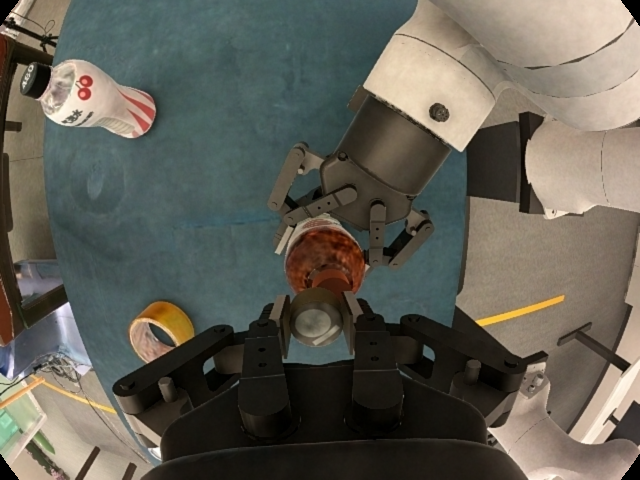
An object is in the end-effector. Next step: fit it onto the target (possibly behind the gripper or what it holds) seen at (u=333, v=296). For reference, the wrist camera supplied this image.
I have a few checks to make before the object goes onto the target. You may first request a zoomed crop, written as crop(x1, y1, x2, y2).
crop(240, 230, 380, 370)
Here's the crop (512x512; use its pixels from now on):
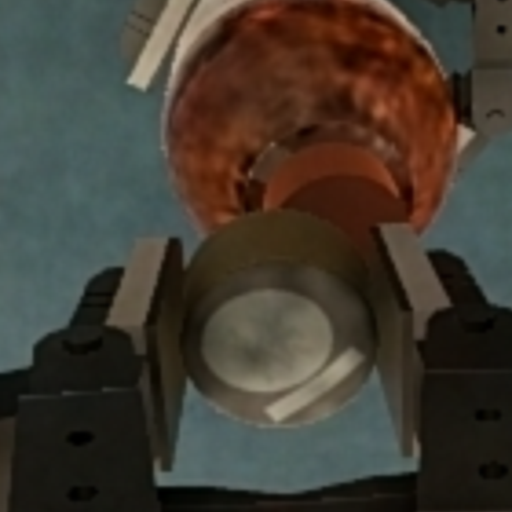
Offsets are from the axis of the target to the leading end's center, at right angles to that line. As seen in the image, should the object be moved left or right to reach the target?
Right
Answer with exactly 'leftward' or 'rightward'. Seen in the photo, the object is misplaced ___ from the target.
leftward
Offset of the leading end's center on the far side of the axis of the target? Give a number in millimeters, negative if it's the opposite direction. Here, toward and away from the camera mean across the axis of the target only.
2
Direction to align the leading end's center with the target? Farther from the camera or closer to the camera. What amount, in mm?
2 mm closer
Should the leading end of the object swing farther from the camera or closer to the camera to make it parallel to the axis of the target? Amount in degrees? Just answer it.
1 degree closer
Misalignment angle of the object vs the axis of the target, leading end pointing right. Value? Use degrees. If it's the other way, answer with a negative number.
2
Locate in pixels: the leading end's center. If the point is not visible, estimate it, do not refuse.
(276, 295)
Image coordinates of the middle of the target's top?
(340, 241)
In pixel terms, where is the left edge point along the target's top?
(268, 257)
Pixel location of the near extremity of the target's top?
(327, 174)
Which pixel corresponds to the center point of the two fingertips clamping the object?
(277, 302)
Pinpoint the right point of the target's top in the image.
(412, 225)
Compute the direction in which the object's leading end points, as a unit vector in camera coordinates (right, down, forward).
[-0.05, -0.21, 0.98]
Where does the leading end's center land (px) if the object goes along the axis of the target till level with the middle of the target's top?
(273, 267)
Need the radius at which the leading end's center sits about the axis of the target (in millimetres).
12
